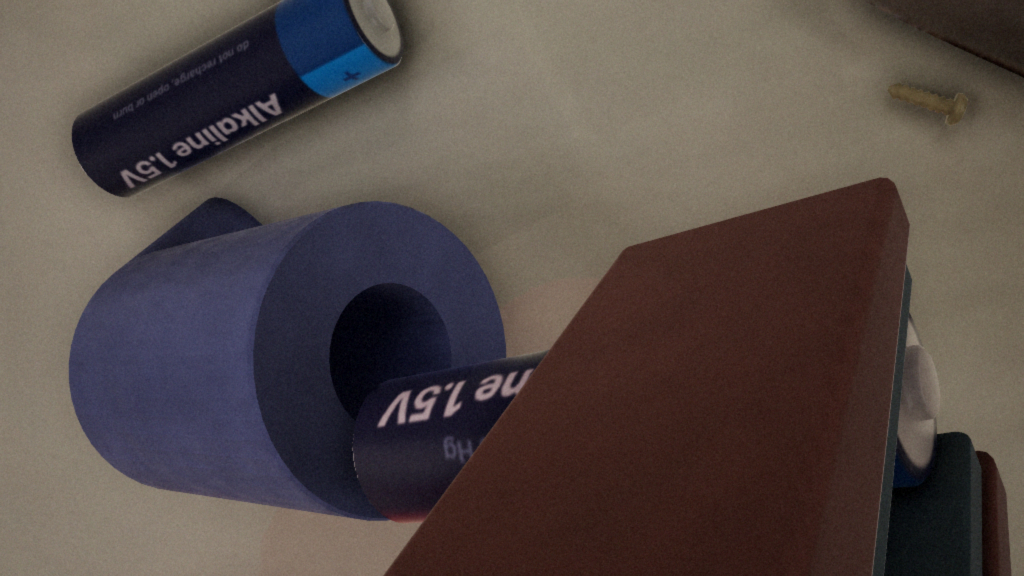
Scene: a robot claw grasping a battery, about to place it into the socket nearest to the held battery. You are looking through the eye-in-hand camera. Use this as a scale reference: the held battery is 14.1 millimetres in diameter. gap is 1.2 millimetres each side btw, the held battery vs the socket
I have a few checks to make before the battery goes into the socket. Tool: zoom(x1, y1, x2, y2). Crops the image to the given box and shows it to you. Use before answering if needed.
zoom(150, 126, 600, 576)
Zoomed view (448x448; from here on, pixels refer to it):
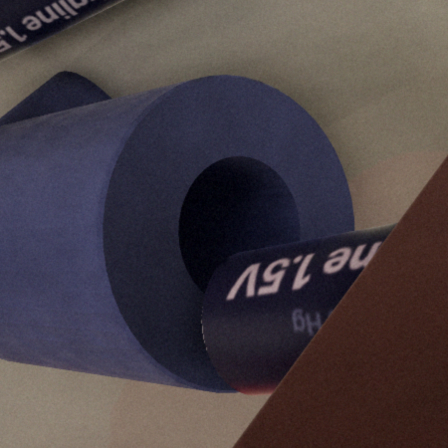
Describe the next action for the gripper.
Tilt the battery's back end 7.3 degrees toward the bottom of the picture and 9.4 degrees nearer to the camera, pivoting on its leading end. Move the battery 9.4 mm toward the top of the picture and 4.9 mm further from the camera. Then push it straight in.
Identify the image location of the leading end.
[249, 323]
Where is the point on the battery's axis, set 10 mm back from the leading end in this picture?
[327, 312]
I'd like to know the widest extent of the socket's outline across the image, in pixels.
151 px
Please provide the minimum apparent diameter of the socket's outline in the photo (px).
121 px
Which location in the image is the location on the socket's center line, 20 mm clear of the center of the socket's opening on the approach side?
[371, 225]
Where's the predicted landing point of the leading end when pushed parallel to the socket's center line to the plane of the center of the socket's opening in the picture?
[203, 320]
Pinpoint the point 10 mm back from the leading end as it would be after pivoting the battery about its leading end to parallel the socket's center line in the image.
[316, 327]
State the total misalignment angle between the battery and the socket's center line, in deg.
11.9 degrees
